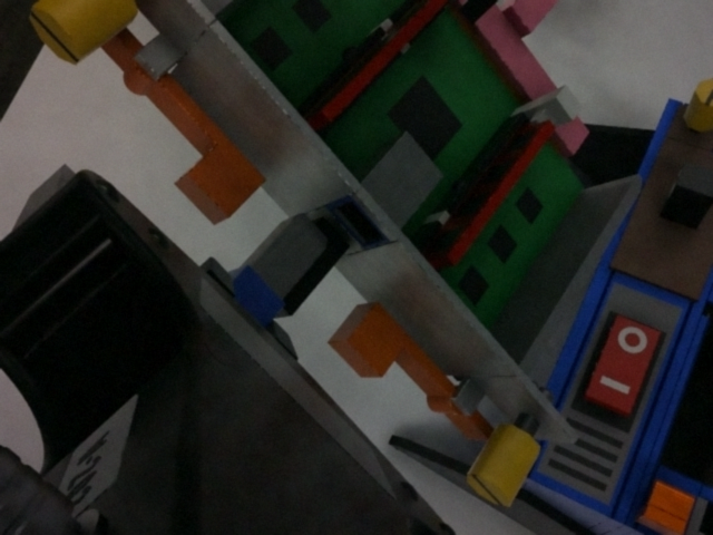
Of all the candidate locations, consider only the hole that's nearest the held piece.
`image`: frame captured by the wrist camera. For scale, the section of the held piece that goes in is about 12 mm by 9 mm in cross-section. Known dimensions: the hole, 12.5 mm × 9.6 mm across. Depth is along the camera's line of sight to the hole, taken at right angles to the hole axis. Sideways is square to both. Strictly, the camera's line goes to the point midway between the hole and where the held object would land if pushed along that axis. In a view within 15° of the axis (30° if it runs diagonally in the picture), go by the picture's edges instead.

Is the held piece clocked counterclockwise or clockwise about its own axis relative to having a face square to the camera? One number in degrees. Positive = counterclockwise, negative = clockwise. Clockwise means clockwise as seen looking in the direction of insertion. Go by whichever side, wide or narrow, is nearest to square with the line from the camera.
-14

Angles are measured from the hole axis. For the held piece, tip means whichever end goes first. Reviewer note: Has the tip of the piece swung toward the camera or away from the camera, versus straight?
The tip has swung 2° away from the camera.

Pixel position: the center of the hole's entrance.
[357, 224]

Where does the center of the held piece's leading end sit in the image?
[309, 227]

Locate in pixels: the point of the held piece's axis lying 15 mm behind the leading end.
[276, 265]

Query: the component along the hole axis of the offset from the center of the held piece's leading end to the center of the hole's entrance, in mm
8.6

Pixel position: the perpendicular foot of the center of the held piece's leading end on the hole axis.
[338, 245]

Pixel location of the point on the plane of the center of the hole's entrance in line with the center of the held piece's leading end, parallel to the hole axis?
[328, 207]

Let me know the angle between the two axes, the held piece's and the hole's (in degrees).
2
